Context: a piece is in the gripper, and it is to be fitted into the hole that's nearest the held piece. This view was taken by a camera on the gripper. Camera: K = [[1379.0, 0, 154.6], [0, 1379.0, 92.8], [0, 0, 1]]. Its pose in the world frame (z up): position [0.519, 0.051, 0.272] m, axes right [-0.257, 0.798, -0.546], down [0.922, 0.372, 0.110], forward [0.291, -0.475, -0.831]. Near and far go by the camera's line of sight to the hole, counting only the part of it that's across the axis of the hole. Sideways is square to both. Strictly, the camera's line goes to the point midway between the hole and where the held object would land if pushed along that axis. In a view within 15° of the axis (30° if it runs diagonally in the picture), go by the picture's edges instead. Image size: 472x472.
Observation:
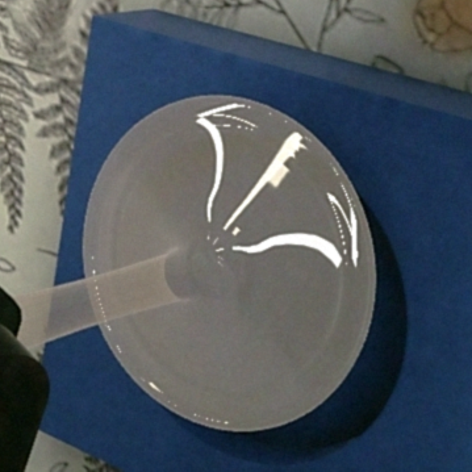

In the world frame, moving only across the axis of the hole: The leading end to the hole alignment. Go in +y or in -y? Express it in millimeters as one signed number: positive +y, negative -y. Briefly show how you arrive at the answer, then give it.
Move down in the image ≈ 9.3 mm, along [0.68, 0.73, 0.00]
Move away from the camera ≈ 0.3 mm, along [0.73, -0.68, 0.00]
y: 9.3 × 0.73 + 0.3 × -0.68 = 6.6 mm
So: +6.6
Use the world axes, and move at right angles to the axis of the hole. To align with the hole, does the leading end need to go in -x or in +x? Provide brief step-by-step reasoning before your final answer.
Move down in the image ≈ 9.3 mm, along [0.68, 0.73, 0.00]
Move away from the camera ≈ 0.3 mm, along [0.73, -0.68, 0.00]
x: 9.3 × 0.68 + 0.3 × 0.73 = 6.5 mm
So: +x
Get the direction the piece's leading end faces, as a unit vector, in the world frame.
[0.06, 0.02, -1.00]
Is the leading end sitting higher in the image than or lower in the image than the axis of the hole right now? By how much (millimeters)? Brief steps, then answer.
Leading end at [223, 262], hole at [249, 299]
Gap along the axis ≈ 3.5 mm
Pushed straight in, it lands at [232, 258]
Its miss has a component of 44.8 px up in the image
Scale that way ≈ 4.81 px/mm
Offset = 44.8 / 4.81 = 9.3 mm
So: higher, 9.3 mm
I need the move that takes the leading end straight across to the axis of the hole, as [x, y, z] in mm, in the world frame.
[6.6, 6.6, 0.0]
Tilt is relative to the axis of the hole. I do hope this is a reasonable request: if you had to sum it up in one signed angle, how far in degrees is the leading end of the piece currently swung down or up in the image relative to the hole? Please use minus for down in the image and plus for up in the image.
-3°
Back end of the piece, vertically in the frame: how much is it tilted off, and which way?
3°, up
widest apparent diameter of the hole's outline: 341 px
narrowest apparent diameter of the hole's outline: 282 px
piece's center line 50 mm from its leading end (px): [81, 304]
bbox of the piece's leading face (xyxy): [89, 96, 376, 428]
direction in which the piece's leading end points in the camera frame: [0.55, -0.05, 0.83]
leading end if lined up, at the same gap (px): [241, 303]
